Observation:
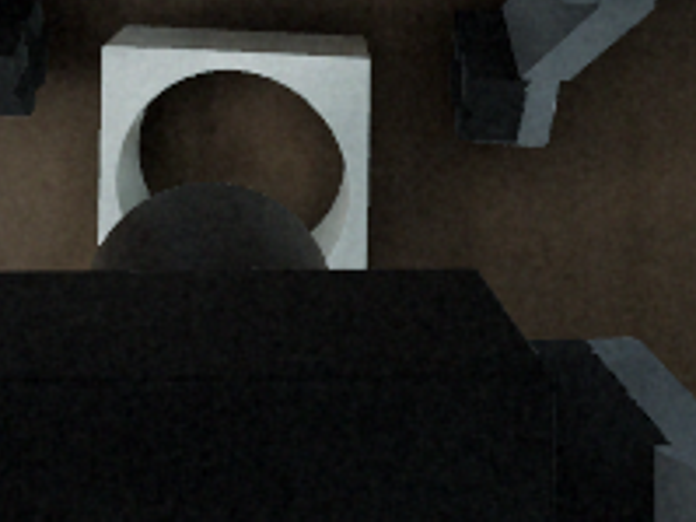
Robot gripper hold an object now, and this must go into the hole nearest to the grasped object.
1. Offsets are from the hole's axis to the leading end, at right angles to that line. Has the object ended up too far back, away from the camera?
Yes
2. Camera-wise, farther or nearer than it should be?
Farther
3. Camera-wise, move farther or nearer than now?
Nearer
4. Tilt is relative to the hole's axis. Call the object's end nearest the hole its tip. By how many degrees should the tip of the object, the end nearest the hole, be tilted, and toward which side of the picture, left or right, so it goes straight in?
8° to the right
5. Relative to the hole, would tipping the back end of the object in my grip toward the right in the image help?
No
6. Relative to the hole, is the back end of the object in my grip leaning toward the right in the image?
Yes
